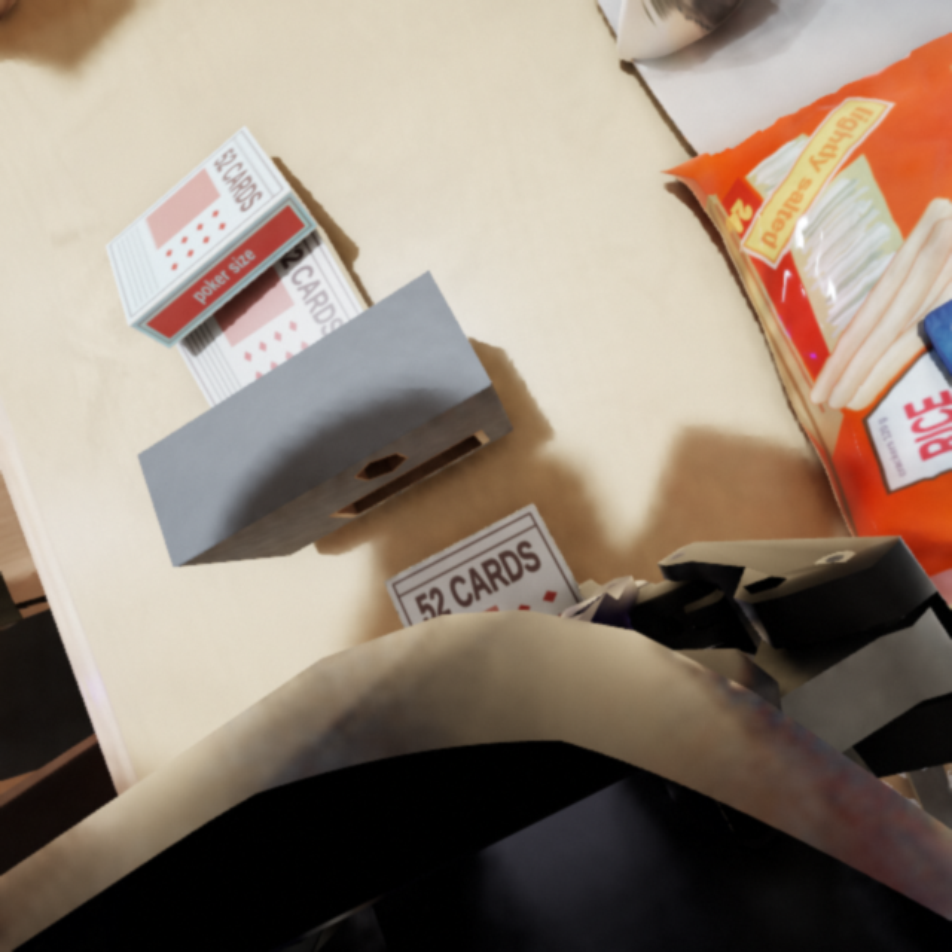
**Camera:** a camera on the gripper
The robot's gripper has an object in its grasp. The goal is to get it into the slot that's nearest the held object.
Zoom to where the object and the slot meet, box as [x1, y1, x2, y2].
[230, 310, 550, 630]
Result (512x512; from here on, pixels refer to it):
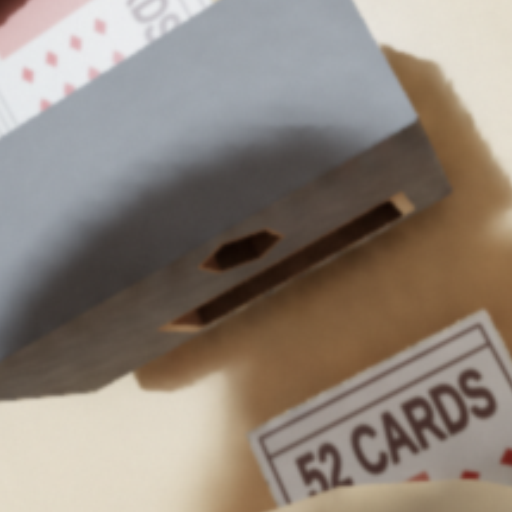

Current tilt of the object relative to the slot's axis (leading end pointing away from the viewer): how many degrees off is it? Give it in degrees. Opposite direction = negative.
-1

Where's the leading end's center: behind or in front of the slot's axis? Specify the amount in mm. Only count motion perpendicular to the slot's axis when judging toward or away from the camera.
Hard to tell from this view: somewhere between 10.0 mm in front and 0.0 mm. A closer look or another angle would help.

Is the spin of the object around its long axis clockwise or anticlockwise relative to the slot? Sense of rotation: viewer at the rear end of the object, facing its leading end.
Clockwise

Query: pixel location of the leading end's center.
(369, 371)

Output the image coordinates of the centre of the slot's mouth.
(289, 267)

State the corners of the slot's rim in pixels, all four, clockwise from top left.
(168, 324), (389, 199), (404, 214), (204, 326)

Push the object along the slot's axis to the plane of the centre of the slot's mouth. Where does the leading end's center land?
(311, 254)

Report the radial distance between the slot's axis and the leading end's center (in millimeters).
7.3 mm
